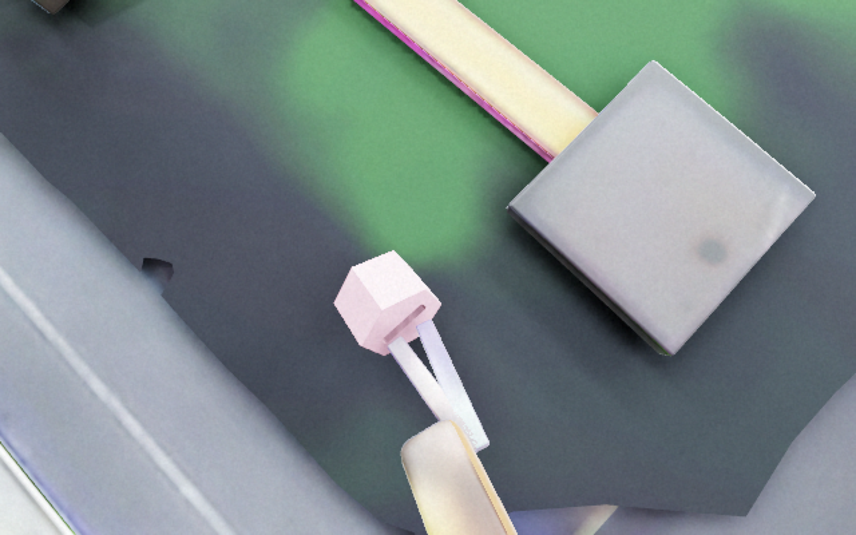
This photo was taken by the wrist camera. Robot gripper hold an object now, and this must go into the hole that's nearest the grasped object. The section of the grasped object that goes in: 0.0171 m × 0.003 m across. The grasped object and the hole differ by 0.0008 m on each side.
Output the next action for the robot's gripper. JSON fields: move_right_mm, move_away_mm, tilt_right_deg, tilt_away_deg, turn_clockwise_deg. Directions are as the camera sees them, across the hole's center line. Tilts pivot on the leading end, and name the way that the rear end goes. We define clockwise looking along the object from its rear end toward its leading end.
{"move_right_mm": 0.1, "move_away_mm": -0.4, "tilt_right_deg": 8, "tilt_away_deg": 9, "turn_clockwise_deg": -11}
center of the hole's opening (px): (403, 324)
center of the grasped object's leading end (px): (409, 331)
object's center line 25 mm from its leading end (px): (441, 396)
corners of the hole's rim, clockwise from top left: (379, 341), (421, 303), (426, 307), (386, 344)
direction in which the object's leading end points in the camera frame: [-0.40, -0.61, 0.68]
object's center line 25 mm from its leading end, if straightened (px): (454, 393)
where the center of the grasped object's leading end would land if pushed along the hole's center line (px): (404, 324)
